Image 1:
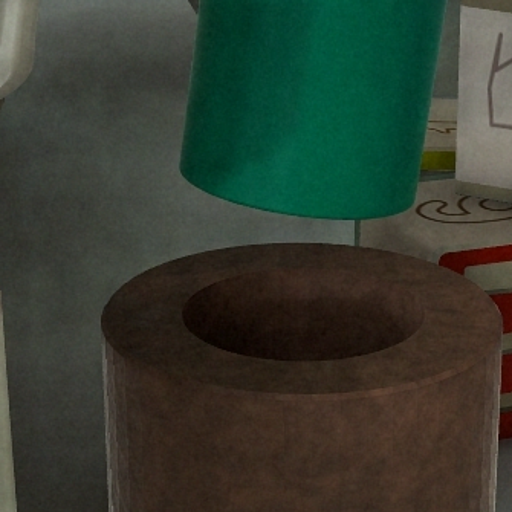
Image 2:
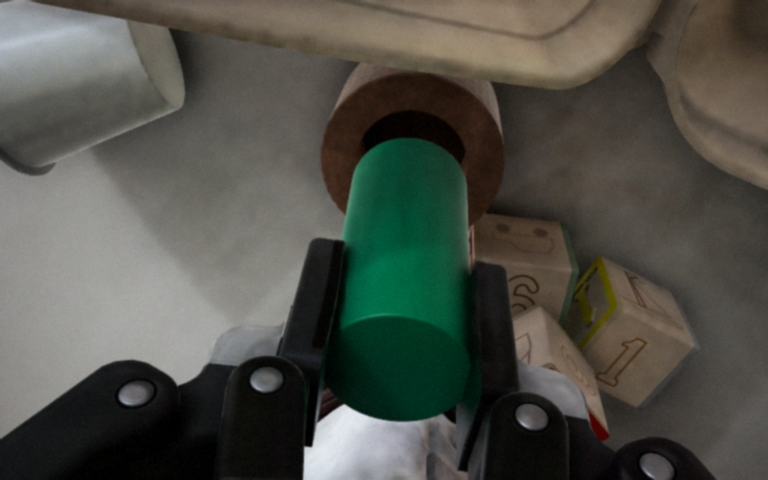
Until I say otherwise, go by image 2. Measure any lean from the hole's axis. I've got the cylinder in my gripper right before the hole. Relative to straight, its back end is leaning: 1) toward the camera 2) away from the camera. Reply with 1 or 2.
2
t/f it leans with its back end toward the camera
false
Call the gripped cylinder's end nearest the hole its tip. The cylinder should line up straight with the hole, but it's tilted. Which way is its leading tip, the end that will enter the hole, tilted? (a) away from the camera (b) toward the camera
b
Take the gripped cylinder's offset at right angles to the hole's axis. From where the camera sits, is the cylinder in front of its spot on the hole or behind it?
in front
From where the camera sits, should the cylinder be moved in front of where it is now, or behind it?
behind
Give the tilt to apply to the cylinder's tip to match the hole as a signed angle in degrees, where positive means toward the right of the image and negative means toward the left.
+2°
